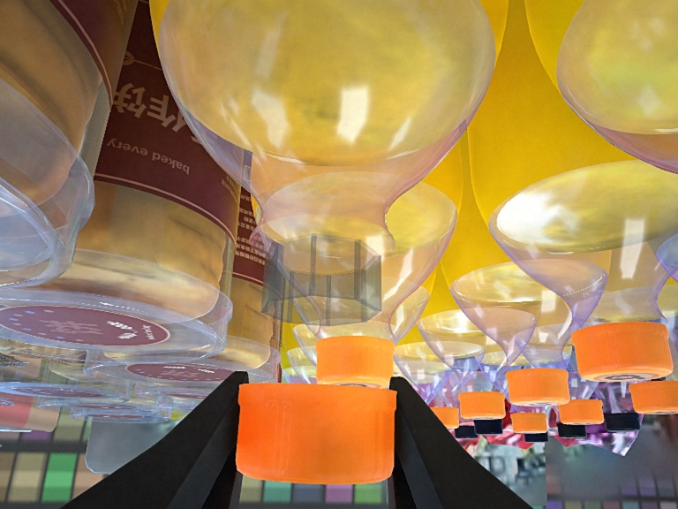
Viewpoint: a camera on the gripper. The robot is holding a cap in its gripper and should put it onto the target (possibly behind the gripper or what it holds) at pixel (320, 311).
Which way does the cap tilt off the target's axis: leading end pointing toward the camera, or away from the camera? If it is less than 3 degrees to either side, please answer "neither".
toward

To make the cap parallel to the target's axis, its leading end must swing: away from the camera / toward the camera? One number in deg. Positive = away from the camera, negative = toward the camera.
4

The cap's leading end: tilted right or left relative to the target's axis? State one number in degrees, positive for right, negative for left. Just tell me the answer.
1

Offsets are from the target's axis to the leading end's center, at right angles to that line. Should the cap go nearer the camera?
No

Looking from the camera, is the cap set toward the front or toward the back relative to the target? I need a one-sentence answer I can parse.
It is set toward the front.
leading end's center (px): x=318, y=389
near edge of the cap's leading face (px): x=318, y=384
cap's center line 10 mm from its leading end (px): x=315, y=442
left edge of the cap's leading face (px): x=239, y=385
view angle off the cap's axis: 87 degrees
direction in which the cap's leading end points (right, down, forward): [0.04, -0.95, 0.30]

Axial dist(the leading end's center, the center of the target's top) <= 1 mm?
no
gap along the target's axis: 16.6 mm
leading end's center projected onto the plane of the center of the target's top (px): x=321, y=309
